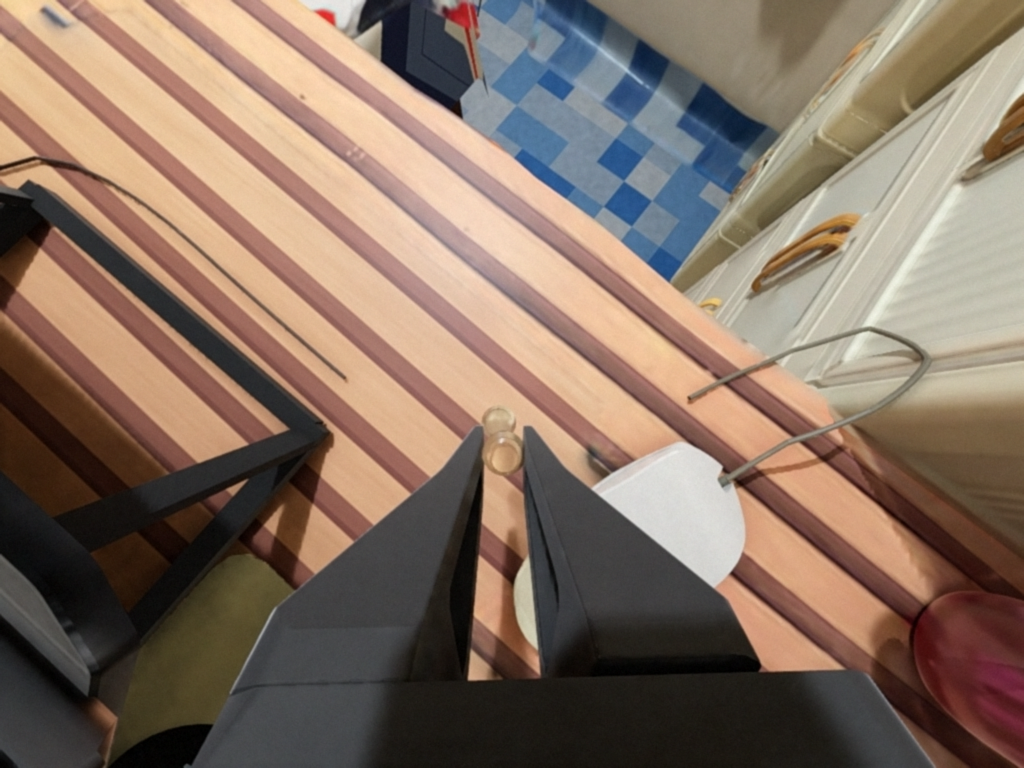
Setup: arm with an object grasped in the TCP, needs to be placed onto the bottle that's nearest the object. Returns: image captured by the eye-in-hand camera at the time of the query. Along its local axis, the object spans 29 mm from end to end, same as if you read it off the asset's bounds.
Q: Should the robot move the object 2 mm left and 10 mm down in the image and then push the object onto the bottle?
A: No. That move goes the wrong way. Shift the object 2 mm left and 10 mm up in the image. Then push it straight on.
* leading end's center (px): (503, 449)
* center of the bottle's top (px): (498, 422)
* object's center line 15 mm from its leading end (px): (504, 454)
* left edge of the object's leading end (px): (484, 449)
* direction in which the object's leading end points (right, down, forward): [-0.03, 0.11, 0.99]
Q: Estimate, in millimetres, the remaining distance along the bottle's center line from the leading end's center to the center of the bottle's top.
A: Can't tell exactly when looking along the axis: about 0 to 7 mm. A side view would help.
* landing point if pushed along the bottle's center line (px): (504, 449)
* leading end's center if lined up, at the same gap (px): (498, 422)
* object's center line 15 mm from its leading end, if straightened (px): (503, 453)
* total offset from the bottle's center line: 10 mm
